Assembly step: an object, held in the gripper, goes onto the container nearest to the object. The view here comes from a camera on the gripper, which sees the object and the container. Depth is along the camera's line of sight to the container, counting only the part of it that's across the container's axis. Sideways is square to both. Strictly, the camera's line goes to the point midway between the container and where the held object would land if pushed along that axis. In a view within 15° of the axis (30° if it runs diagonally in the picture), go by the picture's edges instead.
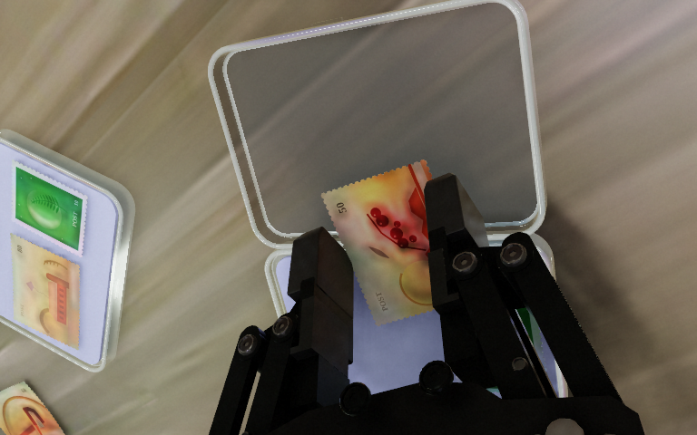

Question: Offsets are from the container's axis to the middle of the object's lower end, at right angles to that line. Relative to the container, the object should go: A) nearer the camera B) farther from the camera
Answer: B

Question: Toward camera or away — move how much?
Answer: 3.2 mm away from the camera.

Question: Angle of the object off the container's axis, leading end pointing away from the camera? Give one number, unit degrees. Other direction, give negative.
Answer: 6

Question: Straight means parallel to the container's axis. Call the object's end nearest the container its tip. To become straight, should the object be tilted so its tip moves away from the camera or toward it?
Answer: It should be tilted so its tip moves toward the camera.

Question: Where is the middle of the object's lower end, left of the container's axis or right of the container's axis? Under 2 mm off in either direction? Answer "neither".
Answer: right

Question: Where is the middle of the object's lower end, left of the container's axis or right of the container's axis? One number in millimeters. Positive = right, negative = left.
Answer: 2.6
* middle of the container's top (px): (389, 244)
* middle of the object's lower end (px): (400, 245)
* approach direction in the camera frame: [0.35, -0.40, 0.85]
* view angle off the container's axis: 32 degrees
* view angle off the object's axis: 26 degrees
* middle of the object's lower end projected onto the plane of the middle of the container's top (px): (403, 241)
